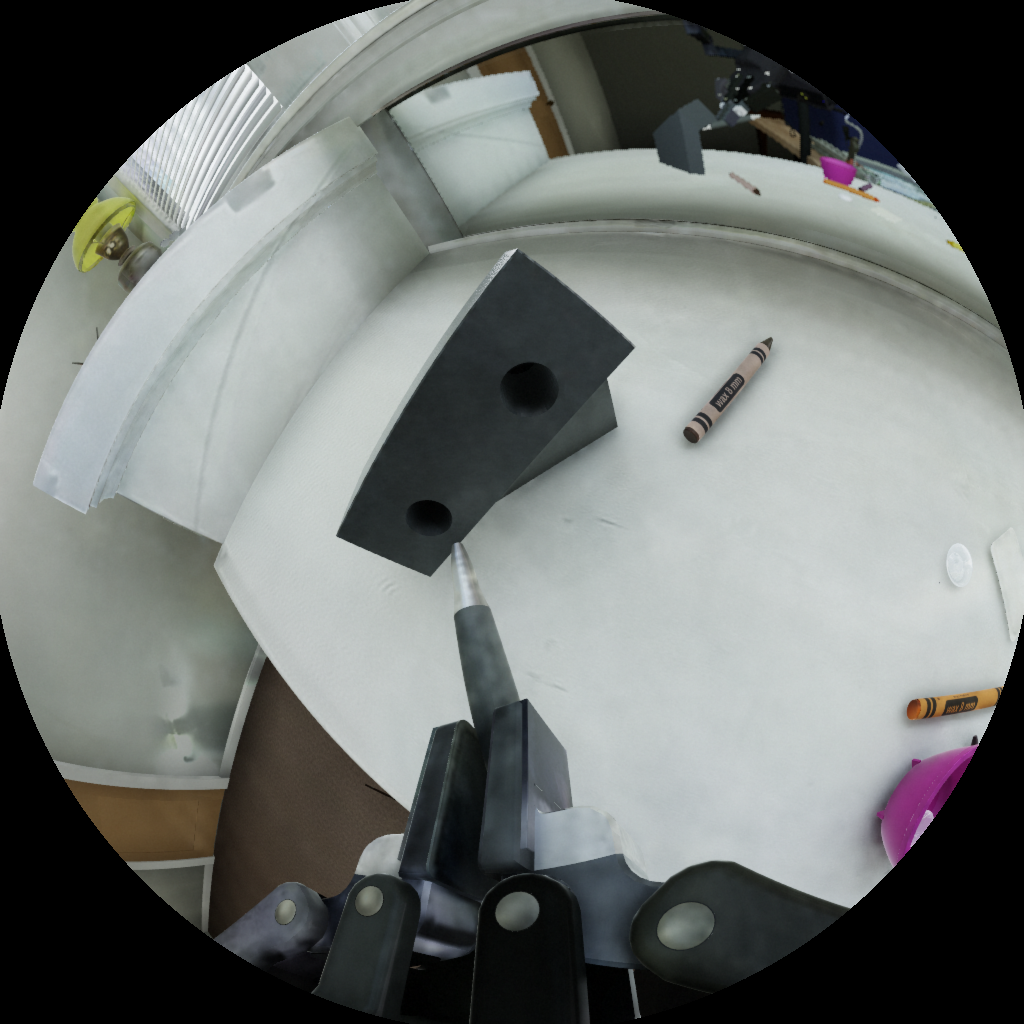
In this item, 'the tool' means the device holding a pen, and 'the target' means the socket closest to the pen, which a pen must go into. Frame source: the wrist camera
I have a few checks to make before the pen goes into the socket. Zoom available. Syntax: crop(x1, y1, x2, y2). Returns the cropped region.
crop(370, 450, 580, 660)
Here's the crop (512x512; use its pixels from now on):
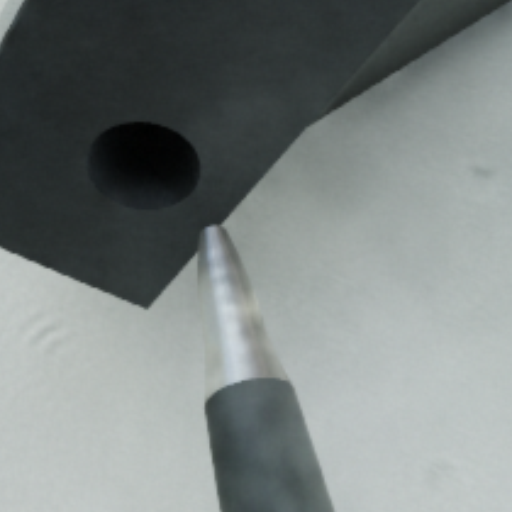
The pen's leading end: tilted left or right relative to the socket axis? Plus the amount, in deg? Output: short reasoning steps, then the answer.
Leading end at (212, 232)
30 mm back along its center line: (262, 452)
If it were straight, that would be at (207, 442)
The difference has a component of 57.2 px right
At about 9.67 px/mm, that's 57.2 / 9.67 = 5.9 mm
Its tail end leans asin(5.9 / 30) = 11° that way, so its leading end points left
Answer: 11° left
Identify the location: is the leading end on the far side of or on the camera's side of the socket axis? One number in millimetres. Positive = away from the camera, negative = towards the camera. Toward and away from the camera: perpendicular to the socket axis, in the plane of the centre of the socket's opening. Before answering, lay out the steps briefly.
Leading end at (212, 232), socket at (143, 167)
Gap along the axis ≈ 9.8 mm
Pushed straight in, it lands at (215, 179)
Its miss has a component of 5.4 px away from the camera
Scale that way ≈ 5.68 px/mm
Offset = 5.4 / 5.68 = 1.0 mm
Answer: 1.0
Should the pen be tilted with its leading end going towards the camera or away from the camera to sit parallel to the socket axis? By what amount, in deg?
5° away
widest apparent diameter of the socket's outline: 115 px
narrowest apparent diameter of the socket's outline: 86 px
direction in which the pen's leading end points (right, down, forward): [-0.26, -0.72, 0.65]
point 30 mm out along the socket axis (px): (120, 352)
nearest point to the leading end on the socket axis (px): (136, 220)
